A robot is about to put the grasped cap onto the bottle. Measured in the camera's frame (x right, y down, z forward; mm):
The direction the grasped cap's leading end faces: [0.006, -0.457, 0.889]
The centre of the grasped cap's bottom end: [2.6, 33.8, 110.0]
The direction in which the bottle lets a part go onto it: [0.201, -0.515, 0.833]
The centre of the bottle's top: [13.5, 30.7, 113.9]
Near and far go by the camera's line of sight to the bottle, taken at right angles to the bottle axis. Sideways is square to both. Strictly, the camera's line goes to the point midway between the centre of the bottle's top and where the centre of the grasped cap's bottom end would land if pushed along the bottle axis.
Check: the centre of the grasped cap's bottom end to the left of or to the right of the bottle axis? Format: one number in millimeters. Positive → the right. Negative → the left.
-9.6
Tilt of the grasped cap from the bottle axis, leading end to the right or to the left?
left
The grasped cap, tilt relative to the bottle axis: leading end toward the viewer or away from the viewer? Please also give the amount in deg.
away, 5.6°
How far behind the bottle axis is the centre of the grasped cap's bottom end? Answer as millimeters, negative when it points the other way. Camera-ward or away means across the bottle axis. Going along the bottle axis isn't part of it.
1.5
